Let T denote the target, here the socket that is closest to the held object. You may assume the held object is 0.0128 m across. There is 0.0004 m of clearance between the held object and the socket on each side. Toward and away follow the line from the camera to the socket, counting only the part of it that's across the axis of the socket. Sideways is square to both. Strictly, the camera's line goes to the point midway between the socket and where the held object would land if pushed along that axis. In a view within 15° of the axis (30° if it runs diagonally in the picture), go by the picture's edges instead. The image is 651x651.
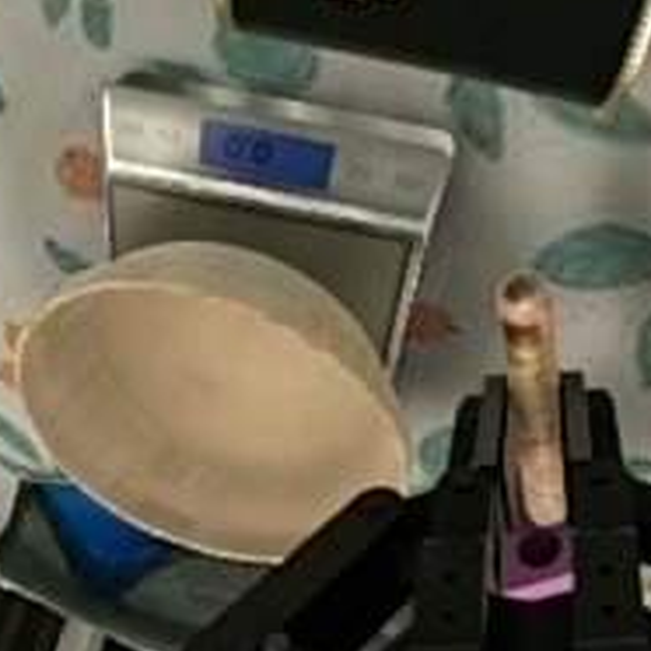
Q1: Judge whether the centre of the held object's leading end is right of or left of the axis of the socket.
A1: Right

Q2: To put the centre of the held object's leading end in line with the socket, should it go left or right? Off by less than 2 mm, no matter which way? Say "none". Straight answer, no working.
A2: Left

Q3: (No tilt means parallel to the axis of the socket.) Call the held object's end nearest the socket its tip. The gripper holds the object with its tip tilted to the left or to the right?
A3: The tip is tilted to the left.

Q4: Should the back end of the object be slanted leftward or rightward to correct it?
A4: It should be slanted leftward.

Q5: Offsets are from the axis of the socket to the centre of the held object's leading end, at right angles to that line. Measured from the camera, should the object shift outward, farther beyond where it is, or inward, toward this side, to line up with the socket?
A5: Inward

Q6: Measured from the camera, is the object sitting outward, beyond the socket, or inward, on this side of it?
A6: Outward

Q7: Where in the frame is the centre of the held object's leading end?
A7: (548, 512)

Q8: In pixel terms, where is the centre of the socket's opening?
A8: (539, 549)

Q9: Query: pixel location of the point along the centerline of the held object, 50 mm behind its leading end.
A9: (535, 395)

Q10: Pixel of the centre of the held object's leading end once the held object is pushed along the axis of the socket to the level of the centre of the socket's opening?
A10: (555, 528)

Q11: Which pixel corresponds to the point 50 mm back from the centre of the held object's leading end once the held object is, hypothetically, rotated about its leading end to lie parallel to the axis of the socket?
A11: (502, 403)
